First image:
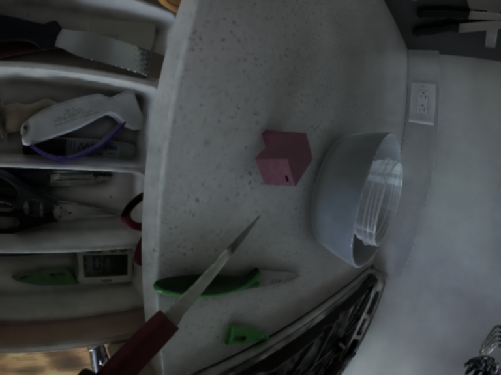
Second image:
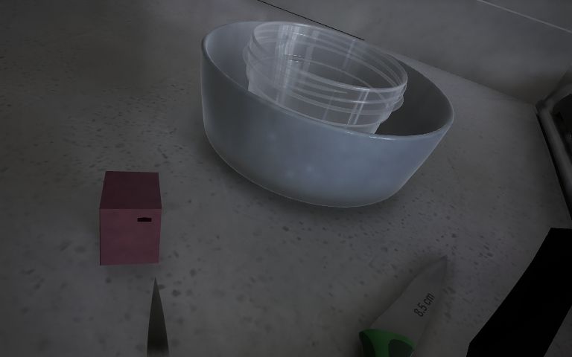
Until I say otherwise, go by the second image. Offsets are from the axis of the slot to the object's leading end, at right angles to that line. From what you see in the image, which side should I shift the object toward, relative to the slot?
The left
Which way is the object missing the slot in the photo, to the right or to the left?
It's missing it to the right.
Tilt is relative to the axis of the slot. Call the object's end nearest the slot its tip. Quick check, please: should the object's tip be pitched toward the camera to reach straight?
No
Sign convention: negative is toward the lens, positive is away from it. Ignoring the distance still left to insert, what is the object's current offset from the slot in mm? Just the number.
3.4
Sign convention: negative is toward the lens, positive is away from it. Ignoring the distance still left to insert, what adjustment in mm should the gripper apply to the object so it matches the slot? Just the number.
-3.4
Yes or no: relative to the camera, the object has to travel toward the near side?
Yes
